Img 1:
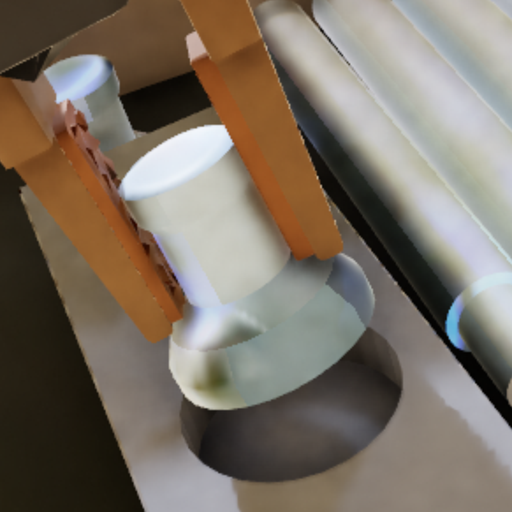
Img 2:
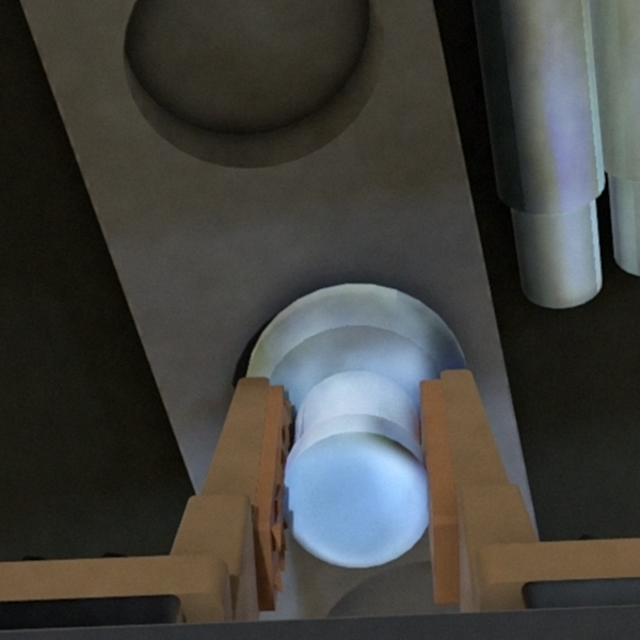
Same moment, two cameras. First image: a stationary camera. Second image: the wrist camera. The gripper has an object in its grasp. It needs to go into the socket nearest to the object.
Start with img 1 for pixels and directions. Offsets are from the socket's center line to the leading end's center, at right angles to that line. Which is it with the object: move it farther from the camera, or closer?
Move it closer to the camera, 4.8 mm.

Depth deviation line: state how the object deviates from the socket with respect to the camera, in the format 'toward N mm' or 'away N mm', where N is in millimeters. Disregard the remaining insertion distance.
away 4.8 mm

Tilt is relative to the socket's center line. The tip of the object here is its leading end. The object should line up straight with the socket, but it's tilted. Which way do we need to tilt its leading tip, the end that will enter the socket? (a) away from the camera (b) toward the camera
a

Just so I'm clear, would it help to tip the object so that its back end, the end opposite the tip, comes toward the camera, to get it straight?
Yes

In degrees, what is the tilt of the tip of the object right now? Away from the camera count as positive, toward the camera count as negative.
-13.1°

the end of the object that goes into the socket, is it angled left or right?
right

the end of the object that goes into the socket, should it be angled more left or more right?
left
